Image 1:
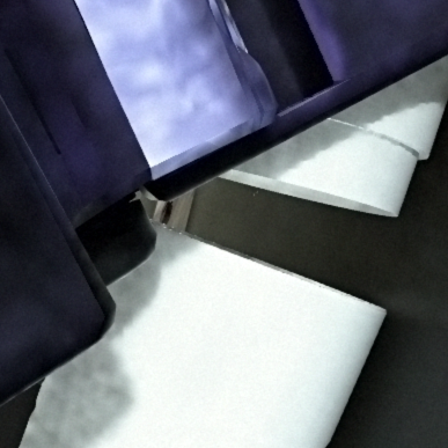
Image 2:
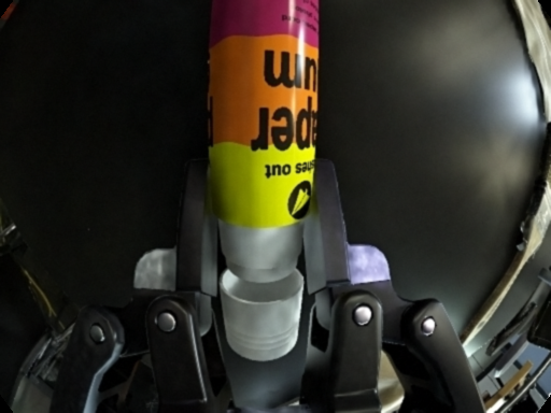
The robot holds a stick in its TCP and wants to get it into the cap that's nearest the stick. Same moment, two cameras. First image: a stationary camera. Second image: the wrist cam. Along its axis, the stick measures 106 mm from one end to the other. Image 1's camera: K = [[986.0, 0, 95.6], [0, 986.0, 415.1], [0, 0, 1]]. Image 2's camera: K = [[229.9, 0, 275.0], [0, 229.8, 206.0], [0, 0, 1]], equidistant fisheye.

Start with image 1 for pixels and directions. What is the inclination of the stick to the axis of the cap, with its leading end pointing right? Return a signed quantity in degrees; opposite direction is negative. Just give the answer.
6
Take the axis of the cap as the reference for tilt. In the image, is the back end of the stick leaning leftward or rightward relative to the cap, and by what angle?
Leftward, 6°
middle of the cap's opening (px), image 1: (245, 256)
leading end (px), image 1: (275, 191)
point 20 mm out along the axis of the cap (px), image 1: (322, 62)
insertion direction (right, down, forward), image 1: [-0.35, 0.91, 0.21]
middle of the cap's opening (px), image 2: (261, 278)
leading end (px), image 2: (261, 260)
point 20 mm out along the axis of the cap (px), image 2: (261, 226)
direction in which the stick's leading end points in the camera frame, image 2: [-0.02, 0.93, 0.37]
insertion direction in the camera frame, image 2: [-0.02, 0.96, 0.27]
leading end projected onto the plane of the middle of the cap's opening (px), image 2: (261, 277)
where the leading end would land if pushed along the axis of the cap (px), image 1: (248, 257)
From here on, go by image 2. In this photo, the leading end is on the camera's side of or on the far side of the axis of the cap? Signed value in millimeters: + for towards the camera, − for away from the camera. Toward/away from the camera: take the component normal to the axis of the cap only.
0
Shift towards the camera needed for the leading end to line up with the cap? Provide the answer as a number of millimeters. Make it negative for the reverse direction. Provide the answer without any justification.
0
